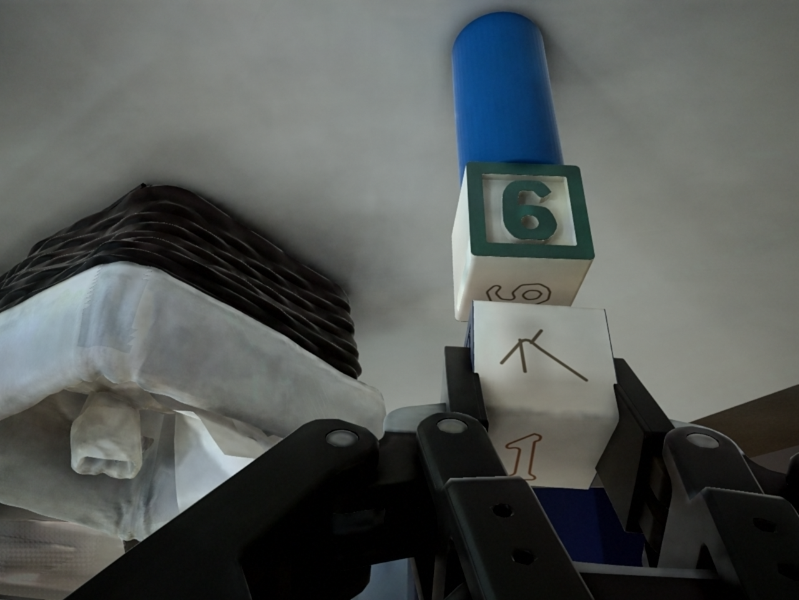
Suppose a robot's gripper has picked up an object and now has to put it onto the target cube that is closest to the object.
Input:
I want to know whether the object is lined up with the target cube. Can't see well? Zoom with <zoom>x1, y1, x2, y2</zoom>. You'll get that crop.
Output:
<zoom>420, 200, 750, 530</zoom>
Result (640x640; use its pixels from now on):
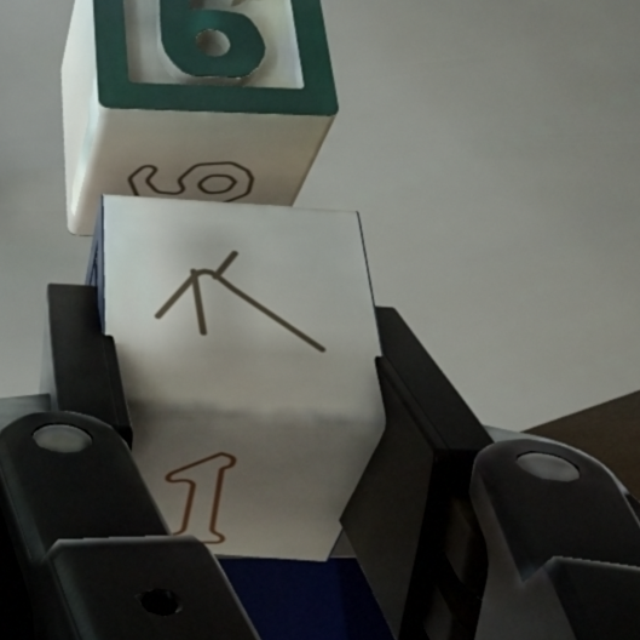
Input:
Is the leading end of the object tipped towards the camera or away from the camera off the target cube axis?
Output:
Away
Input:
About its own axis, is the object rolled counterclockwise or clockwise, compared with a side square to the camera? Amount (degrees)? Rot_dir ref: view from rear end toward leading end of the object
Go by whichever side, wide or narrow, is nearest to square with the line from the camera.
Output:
14° clockwise
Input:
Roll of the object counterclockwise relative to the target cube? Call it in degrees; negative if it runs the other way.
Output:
1
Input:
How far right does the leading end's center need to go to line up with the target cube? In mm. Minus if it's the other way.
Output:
-0.2
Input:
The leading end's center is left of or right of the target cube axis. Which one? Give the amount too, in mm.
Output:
0.2 mm right
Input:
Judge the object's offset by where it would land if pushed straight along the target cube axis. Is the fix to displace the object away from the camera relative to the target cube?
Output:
No
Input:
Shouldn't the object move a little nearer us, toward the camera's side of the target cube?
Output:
Yes
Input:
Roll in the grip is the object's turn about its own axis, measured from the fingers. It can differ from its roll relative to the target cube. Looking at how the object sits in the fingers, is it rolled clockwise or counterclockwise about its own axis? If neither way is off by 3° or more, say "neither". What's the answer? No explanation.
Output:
neither
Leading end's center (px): (207, 278)
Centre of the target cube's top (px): (195, 180)
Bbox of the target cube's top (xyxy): [67, 108, 342, 242]
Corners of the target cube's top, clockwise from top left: (98, 108), (342, 117), (279, 242), (67, 236)
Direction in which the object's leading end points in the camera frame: [0.04, -0.74, 0.67]
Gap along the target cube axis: 13.6 mm
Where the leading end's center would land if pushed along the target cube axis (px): (197, 187)
